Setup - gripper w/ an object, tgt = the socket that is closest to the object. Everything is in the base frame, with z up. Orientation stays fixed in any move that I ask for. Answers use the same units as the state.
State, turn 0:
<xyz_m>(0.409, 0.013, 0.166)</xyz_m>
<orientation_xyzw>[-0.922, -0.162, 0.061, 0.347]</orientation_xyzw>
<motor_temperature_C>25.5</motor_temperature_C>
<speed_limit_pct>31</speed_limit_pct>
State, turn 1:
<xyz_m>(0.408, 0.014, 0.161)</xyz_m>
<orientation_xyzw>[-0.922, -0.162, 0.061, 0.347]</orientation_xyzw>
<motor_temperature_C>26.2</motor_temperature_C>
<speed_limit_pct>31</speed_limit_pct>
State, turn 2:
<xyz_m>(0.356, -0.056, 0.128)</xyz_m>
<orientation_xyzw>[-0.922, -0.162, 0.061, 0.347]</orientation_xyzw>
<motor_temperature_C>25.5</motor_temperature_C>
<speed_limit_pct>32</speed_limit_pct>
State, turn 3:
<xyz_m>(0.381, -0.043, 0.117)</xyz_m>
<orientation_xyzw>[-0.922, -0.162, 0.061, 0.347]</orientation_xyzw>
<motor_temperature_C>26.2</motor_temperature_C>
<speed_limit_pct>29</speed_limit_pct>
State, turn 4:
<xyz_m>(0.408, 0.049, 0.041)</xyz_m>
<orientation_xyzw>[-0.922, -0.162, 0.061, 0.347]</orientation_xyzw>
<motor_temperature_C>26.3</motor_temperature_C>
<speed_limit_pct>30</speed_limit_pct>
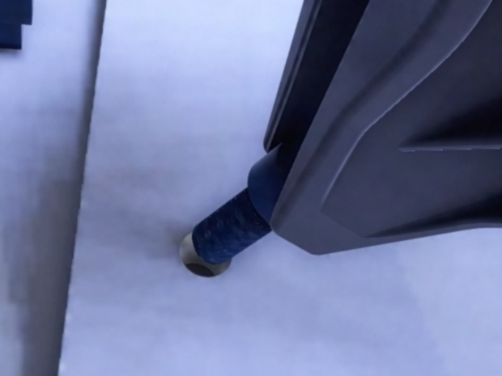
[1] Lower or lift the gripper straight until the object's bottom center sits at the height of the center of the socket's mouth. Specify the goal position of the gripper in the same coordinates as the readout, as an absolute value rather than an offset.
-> (0.408, 0.049, 0.038)

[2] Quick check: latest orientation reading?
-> [-0.922, -0.162, 0.061, 0.347]

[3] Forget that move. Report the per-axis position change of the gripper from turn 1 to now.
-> (0.000, 0.035, -0.120)
